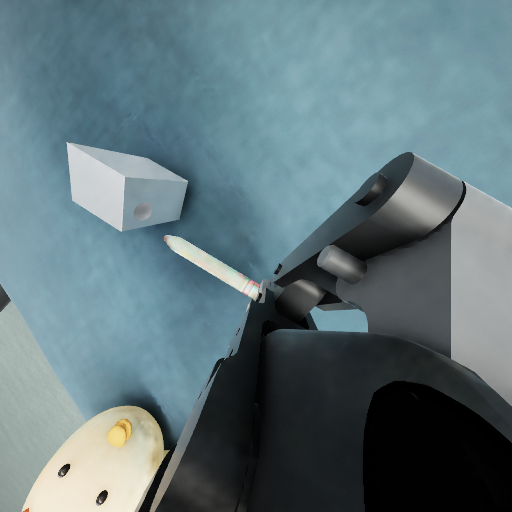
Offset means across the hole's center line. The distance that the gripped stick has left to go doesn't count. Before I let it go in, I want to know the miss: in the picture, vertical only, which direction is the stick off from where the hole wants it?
Down
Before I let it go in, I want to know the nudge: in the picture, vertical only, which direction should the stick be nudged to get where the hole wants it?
Up
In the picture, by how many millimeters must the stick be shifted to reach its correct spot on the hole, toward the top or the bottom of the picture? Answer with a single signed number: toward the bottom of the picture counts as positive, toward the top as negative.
-8 mm
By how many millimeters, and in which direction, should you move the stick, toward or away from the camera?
8 mm toward the camera
